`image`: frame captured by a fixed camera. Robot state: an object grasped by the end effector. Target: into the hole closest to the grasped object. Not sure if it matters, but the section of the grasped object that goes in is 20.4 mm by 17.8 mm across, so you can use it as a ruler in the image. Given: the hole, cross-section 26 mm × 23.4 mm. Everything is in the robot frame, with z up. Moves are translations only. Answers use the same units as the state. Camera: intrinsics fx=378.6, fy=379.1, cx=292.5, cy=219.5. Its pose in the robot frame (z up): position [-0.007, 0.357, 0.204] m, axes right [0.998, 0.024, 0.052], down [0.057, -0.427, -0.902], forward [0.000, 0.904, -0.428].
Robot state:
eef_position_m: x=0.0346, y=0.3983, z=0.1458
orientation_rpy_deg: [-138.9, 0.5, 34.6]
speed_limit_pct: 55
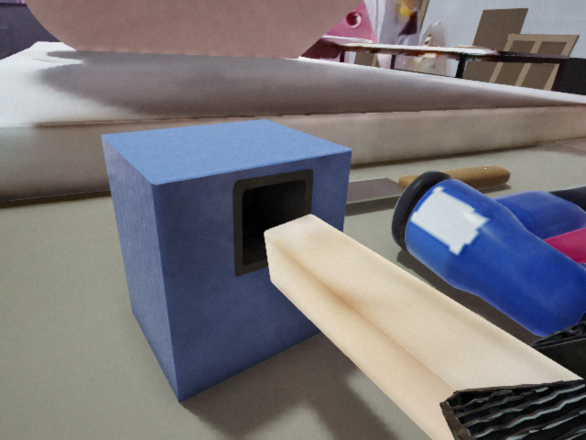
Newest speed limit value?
55%
